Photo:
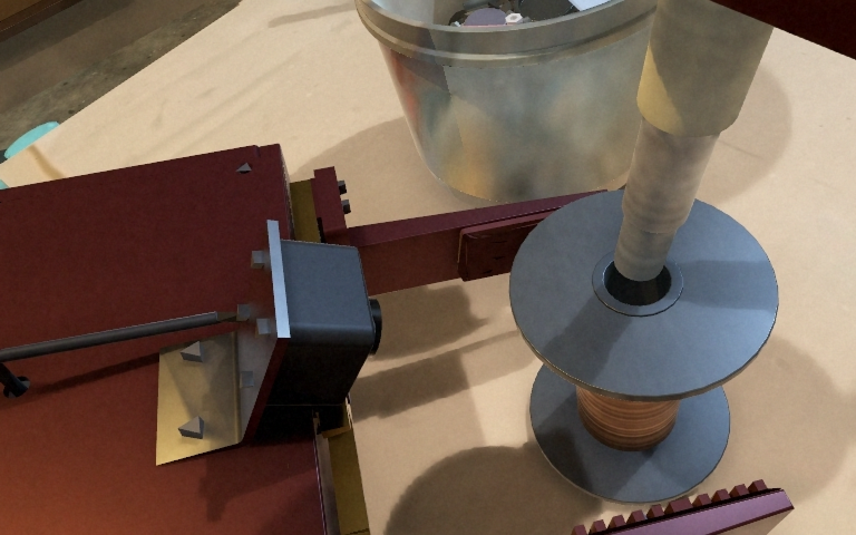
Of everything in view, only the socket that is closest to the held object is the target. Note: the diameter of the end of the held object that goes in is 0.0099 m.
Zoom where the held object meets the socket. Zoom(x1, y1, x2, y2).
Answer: zoom(520, 140, 740, 360)
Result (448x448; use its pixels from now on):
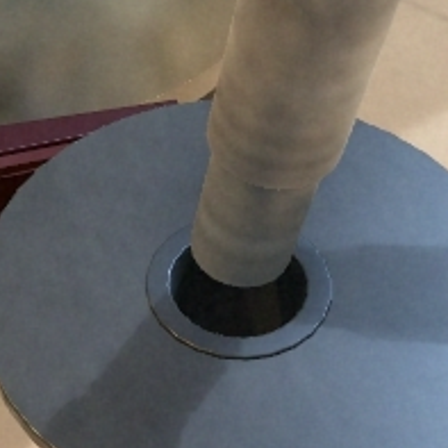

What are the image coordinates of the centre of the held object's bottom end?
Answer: (238, 251)

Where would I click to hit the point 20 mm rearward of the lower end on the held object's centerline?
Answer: (276, 129)

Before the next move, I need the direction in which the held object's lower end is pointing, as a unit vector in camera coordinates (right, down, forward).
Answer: [0.10, 0.54, 0.83]

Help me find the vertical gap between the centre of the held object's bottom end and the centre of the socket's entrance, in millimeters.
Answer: 5.6

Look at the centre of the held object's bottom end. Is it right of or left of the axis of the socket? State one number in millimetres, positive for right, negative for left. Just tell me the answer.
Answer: -0.1

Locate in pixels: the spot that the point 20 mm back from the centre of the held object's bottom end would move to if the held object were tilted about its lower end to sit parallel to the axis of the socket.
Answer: (249, 116)

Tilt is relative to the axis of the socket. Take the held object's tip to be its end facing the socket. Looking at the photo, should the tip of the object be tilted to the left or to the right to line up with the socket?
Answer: To the right.

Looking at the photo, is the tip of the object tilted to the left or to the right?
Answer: To the left.

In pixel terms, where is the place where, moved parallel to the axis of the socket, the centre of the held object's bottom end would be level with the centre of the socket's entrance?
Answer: (236, 283)

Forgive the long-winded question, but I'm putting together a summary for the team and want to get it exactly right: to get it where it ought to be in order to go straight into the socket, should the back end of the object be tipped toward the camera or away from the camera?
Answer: Away

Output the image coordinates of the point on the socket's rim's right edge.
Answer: (306, 288)

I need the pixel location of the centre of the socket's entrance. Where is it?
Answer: (237, 282)
